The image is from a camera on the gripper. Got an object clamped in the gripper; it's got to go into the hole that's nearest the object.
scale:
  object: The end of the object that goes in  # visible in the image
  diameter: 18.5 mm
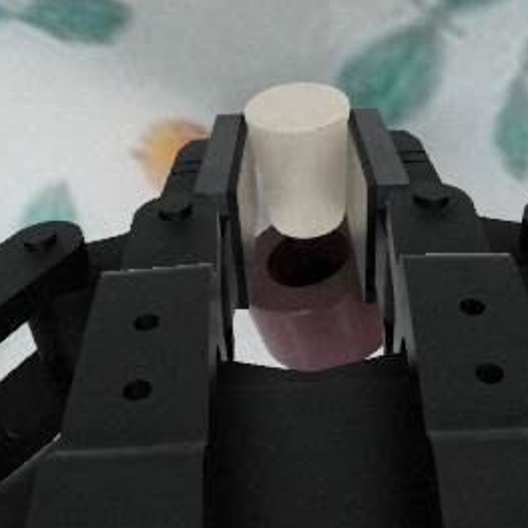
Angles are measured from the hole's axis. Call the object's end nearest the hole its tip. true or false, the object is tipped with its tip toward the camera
false
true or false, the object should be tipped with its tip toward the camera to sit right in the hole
true
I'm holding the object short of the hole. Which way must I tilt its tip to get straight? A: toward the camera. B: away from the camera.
A
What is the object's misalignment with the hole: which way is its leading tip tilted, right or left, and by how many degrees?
Left, 11 degrees
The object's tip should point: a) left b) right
b
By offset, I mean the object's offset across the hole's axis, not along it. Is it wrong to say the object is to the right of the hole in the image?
No
